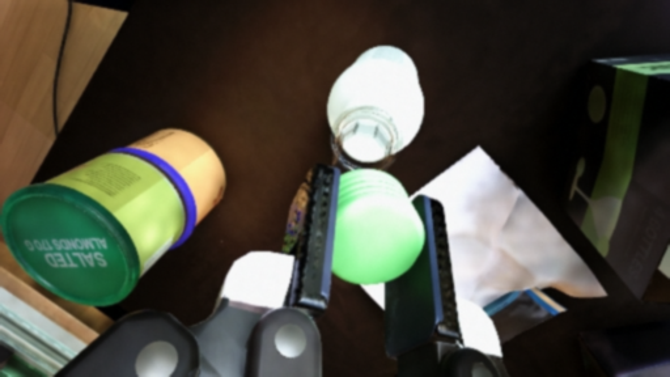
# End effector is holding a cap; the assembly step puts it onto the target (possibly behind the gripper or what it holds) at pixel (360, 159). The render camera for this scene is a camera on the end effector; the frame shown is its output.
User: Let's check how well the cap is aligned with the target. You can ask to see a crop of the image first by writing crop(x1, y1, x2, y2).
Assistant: crop(280, 90, 480, 290)
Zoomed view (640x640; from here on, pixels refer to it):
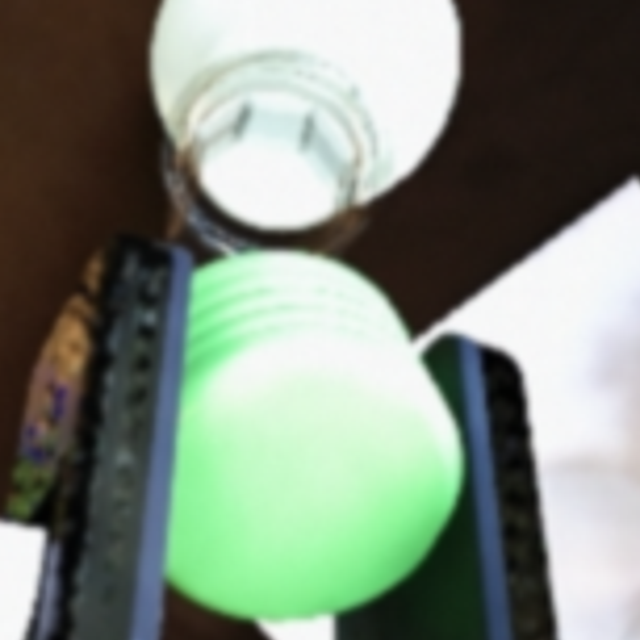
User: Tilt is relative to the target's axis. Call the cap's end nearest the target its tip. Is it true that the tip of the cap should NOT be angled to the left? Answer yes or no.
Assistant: yes
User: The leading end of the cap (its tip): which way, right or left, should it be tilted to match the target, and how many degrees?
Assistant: Right, 15°
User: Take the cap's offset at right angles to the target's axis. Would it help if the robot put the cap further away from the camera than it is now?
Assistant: No
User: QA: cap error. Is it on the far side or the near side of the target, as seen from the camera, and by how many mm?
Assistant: Far side, 3.2 mm
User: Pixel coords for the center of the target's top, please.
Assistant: (256, 222)
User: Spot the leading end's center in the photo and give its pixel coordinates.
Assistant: (262, 378)
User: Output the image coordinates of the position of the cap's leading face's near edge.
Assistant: (295, 245)
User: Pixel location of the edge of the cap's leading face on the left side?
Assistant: (117, 360)
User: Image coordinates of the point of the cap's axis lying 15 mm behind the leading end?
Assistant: (293, 478)
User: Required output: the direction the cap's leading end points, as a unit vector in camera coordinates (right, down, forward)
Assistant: [-0.09, -0.45, 0.89]
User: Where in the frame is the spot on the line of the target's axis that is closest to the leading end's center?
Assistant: (223, 335)
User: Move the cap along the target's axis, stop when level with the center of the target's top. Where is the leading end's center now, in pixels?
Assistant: (287, 258)
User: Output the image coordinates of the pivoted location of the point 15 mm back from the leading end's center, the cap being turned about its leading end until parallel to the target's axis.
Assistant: (241, 475)
